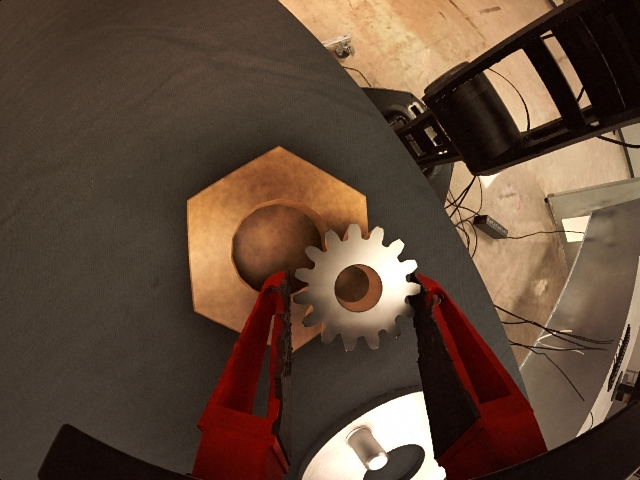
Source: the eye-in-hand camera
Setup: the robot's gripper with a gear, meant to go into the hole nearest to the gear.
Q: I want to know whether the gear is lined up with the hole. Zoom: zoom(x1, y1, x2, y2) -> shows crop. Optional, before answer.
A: zoom(220, 90, 570, 440)
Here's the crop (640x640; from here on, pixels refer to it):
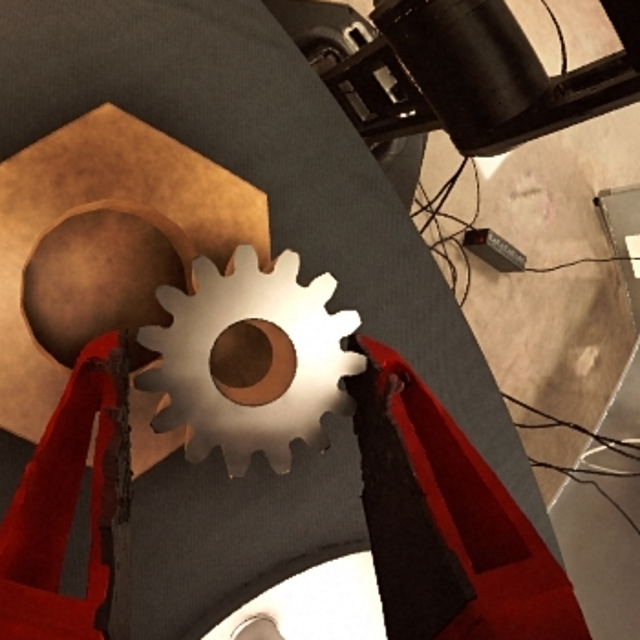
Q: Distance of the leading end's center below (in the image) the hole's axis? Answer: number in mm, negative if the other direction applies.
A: 5.9
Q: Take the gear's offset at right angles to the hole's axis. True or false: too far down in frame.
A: True
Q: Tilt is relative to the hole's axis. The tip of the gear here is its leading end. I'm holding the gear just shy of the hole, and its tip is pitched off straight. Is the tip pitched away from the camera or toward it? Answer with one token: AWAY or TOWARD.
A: AWAY
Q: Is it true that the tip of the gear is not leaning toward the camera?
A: Yes
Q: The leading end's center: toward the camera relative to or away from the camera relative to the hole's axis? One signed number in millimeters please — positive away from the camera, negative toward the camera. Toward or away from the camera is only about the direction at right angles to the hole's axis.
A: 29.4
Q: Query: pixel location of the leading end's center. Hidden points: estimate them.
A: (239, 355)
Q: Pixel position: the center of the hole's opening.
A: (115, 294)
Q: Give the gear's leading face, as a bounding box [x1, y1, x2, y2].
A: [146, 261, 330, 446]
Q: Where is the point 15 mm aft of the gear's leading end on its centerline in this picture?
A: (247, 359)
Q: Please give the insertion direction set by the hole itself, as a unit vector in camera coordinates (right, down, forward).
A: [-0.28, 0.02, 0.96]
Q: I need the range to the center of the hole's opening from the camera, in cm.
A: 11.3 cm
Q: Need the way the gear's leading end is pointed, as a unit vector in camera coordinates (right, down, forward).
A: [0.02, 0.11, 0.99]
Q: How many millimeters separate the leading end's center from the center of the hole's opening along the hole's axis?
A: Can't tell exactly when looking along the axis: about 4 to 17 mm. A side view would help.
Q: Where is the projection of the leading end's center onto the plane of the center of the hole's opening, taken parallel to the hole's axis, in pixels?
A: (227, 351)
